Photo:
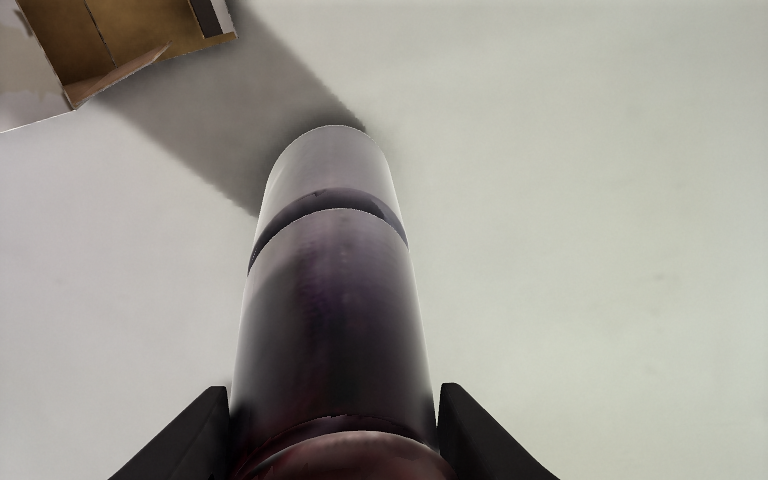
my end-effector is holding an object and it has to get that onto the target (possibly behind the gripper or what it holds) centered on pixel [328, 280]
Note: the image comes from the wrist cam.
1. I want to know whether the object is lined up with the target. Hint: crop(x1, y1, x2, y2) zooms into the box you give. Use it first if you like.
crop(100, 70, 510, 480)
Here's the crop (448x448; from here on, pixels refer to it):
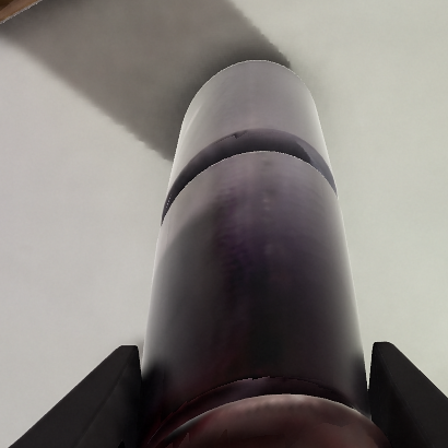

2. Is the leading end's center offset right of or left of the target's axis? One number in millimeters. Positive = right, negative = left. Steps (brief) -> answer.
Leading end at (249, 250), target at (249, 229)
Gap along the axis ≈ 5.4 mm
Pushed straight on, it lands at (249, 236)
Its miss has a component of 0.2 px right
Scale that way ≈ 4.45 px/mm
Offset = 0.2 / 4.45 = 0.0 mm
Answer: 0.0

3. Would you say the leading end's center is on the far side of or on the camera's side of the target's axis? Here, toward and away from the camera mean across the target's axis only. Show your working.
Leading end at (249, 250), target at (249, 229)
Gap along the axis ≈ 5.4 mm
Pushed straight on, it lands at (249, 236)
Its miss has a component of 6.9 px away from the camera
Scale that way ≈ 3.74 px/mm
Offset = 6.9 / 3.74 = 1.8 mm
Answer: far side

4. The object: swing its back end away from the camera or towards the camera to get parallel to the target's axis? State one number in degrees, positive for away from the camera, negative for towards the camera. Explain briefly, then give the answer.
If it were straight, the object would be seen about 34° from end-on
It's seen about 35° from end-on
Its back end leans 35 - 34 = 1° away from the camera, so its leading end points towards the camera
Answer: -1
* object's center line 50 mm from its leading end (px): (252, 433)
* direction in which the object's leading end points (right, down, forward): [-0.09, -0.49, 0.87]
